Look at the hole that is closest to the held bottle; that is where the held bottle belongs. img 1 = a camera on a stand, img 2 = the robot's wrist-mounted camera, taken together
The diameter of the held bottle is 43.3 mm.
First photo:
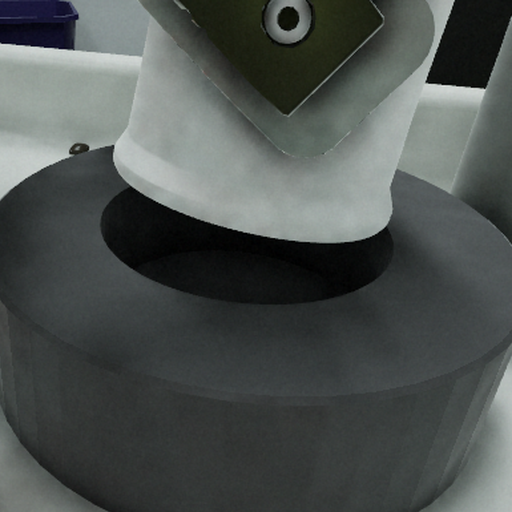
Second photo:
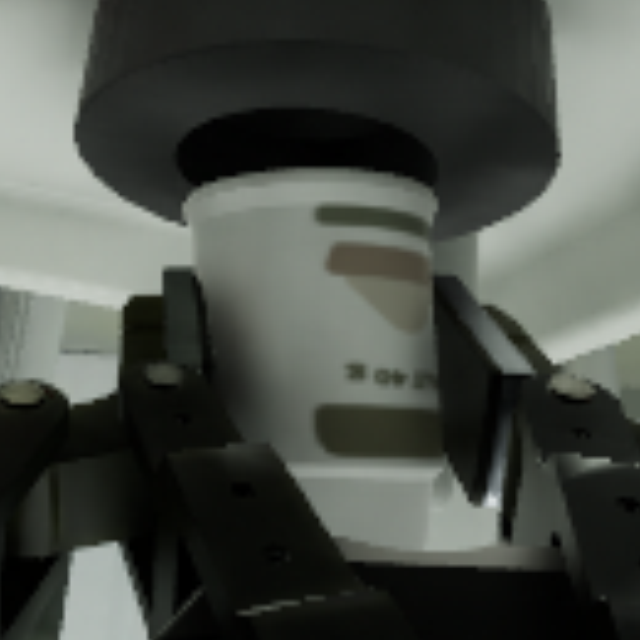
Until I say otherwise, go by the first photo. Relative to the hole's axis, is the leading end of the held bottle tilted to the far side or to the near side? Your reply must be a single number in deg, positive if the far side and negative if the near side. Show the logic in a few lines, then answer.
Leading end at [247, 185]
10 mm back along its center line: [264, 122]
If it were straight, that would be at [255, 123]
The difference has a component of 2.6 px to the far side
At about 2.15 px/mm, that's 2.6 / 2.15 = 1.2 mm
Its back end leans asin(1.2 / 10) = 7° that way, so its leading end points to the near side
So: -7

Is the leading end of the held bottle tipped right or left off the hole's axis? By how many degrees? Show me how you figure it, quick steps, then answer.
Leading end at [247, 185]
10 mm back along its center line: [264, 122]
If it were straight, that would be at [255, 123]
The difference has a component of 9.1 px right
At about 6.75 px/mm, that's 9.1 / 6.75 = 1.3 mm
Its back end leans asin(1.3 / 10) = 7° that way, so its leading end points left
So: left, 7°

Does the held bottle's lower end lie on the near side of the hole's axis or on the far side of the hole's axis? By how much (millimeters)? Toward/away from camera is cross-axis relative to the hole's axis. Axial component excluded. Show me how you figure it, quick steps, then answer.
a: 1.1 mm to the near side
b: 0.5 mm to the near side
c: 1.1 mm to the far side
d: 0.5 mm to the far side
The first photo: leading end at [247, 185], hole at [243, 224]
The second photo: leading end at [306, 201], hole at [302, 169]
Let g be the gap along the axis, d the offset away from the first photo's camera, and s the offset to the right in the first photo
s ≈ -0.1 mm
In the first photo it looks 6.1 mm out along the axis: 0.89 g + 0.45 d = 6.1
In the second photo it looks 1.1 mm across the axis (right is positive): 0.99 d - 0.16 s = 1.1
Solving: g = 6.3 mm, d = 1.1 mm
So: c
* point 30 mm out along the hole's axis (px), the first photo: [267, 28]
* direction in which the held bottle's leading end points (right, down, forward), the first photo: [-0.17, 0.88, 0.45]
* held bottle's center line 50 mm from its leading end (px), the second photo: [318, 502]
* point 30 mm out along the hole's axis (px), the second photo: [291, 331]
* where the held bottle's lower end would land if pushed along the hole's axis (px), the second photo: [308, 170]
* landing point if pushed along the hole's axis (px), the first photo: [243, 221]
